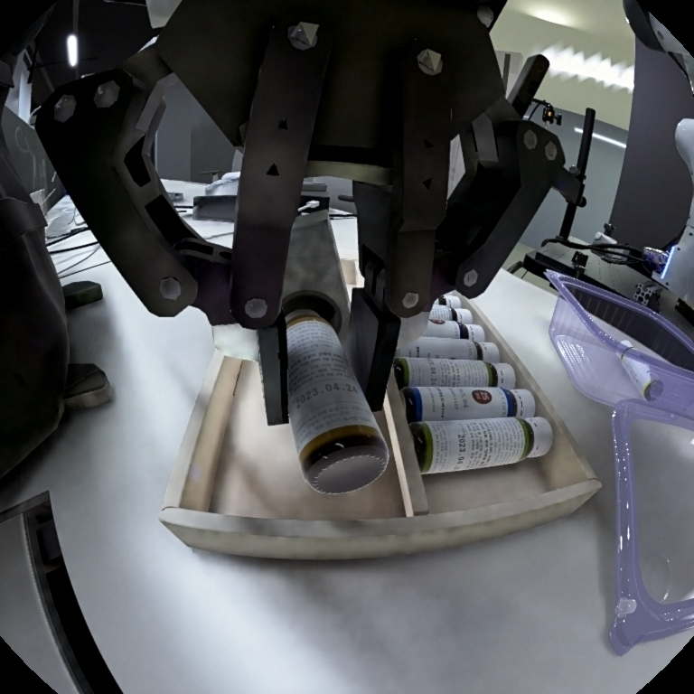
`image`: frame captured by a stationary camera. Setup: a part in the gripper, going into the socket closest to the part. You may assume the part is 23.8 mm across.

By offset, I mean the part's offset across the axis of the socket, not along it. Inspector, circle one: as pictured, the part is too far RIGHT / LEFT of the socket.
Left

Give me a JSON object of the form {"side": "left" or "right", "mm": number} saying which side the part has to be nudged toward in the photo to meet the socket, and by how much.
{"side": "right", "mm": 2.1}

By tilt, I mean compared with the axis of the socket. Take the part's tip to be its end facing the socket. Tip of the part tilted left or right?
Left

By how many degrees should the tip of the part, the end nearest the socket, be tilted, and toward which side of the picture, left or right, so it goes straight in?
13° to the right

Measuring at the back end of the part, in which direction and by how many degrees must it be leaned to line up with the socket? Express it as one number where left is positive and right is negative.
+13°

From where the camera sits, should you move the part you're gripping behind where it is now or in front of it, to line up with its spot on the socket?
In front

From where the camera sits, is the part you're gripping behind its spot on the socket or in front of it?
Behind

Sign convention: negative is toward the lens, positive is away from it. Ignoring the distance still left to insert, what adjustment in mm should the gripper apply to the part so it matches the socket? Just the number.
-2.3
